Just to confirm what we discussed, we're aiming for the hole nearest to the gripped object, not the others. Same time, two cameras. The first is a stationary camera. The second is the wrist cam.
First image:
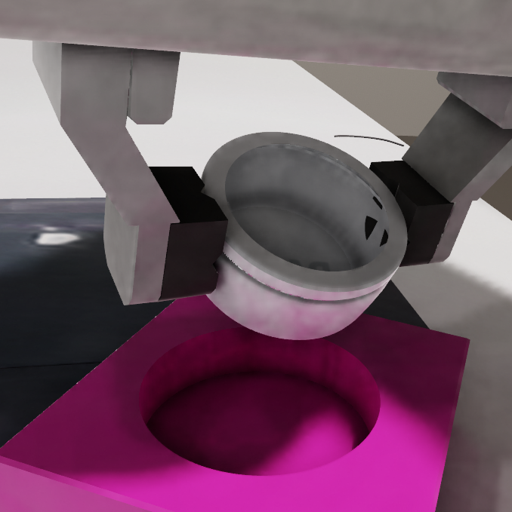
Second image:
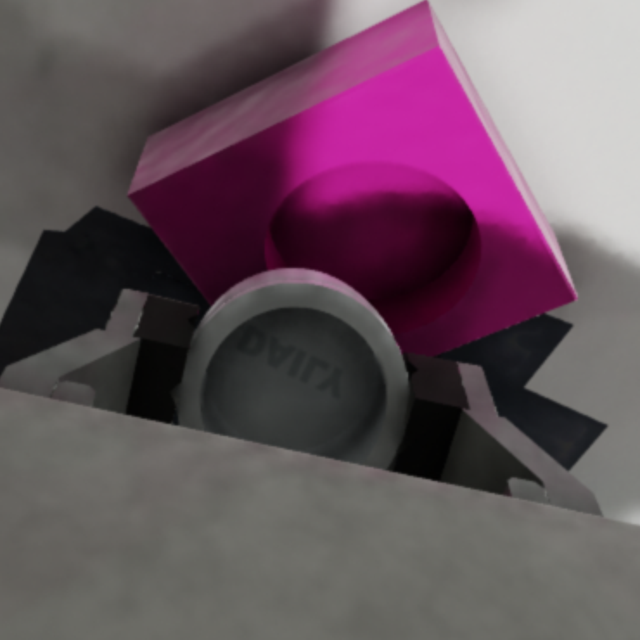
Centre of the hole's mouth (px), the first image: (263, 388)
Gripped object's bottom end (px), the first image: (280, 265)
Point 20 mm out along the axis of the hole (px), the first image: (270, 291)
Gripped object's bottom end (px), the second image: (290, 365)
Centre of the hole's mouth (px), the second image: (372, 253)
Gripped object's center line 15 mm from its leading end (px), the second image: (293, 392)
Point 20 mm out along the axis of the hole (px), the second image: (377, 323)
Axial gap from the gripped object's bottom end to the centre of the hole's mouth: 14.0 mm
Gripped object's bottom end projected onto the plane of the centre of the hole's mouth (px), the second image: (293, 315)
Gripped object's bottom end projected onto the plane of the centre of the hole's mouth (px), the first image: (275, 324)
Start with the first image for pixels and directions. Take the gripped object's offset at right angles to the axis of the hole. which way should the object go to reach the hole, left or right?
left
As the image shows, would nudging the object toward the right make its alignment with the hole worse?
Yes
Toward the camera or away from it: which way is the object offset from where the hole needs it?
Away
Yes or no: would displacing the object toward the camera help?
Yes
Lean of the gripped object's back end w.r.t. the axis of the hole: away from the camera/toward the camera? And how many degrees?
Toward, 23 degrees
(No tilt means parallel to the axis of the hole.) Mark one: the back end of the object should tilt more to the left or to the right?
left
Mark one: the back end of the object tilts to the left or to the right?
right
